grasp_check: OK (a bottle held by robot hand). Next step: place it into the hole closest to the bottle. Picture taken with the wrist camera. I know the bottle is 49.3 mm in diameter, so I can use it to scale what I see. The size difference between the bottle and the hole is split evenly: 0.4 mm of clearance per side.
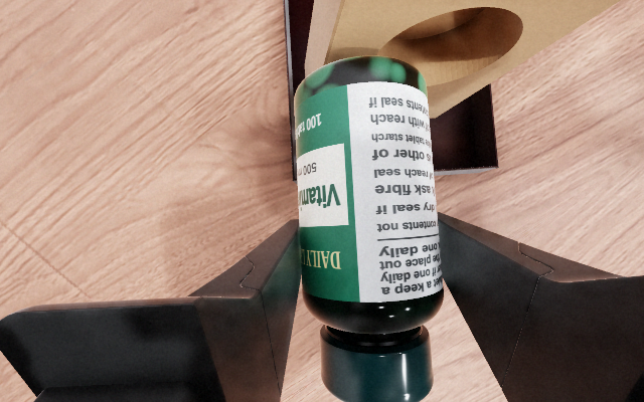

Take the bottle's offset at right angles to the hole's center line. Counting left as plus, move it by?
-30.7 mm
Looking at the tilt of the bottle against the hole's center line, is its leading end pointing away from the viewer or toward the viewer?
away
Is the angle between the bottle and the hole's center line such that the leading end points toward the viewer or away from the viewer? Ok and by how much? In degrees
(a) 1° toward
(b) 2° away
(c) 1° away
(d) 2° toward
b
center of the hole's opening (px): (440, 57)
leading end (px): (357, 87)
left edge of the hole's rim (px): (372, 71)
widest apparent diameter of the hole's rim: 158 px
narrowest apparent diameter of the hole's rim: 67 px
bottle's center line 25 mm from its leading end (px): (361, 150)
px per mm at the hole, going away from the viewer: 1.4
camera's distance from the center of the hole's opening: 12.4 cm
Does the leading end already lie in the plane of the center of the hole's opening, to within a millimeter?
no
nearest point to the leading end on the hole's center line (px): (441, 76)
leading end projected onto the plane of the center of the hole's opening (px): (355, 68)
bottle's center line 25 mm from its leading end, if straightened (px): (362, 151)
